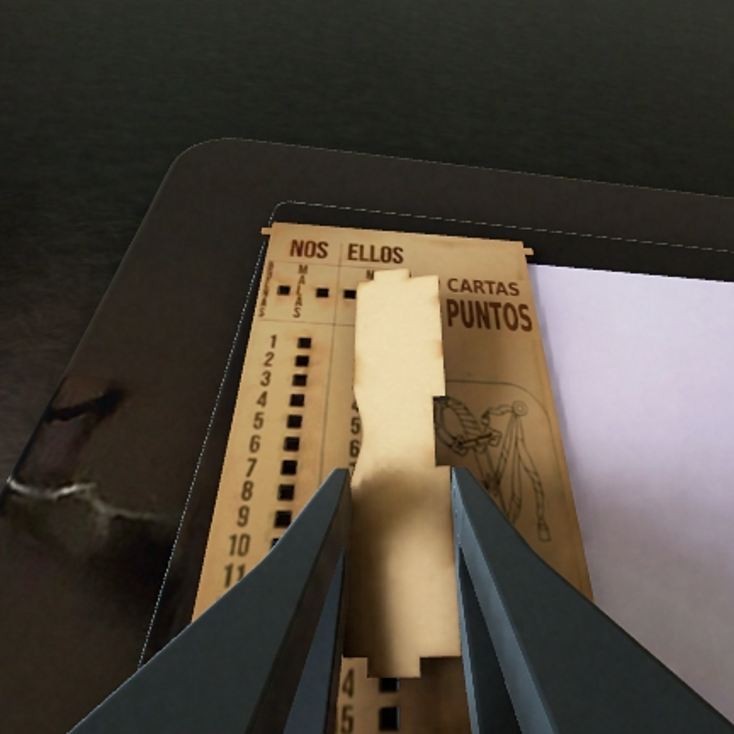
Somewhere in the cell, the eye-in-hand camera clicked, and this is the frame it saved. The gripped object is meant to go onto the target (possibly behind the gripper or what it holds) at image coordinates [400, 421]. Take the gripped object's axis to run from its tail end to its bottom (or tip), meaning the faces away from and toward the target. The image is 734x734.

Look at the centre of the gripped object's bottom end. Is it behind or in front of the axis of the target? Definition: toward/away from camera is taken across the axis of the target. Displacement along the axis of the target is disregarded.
In front
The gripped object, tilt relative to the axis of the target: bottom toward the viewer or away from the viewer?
Away
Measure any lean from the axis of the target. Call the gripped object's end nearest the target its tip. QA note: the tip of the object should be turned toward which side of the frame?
Left
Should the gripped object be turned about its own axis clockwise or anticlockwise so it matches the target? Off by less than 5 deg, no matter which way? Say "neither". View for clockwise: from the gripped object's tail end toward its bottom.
neither
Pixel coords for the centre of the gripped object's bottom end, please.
(400, 436)
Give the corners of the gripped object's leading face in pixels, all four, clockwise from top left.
(359, 279), (438, 272), (462, 675), (346, 676)
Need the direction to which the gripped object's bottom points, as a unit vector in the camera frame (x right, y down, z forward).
[0.12, 0.50, 0.86]
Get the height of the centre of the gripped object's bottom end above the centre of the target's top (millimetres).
11 mm
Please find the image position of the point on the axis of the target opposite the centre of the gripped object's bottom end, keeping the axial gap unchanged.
(405, 401)
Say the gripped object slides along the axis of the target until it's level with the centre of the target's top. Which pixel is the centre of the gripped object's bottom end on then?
(396, 454)
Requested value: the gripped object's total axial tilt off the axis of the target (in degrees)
14.2 deg
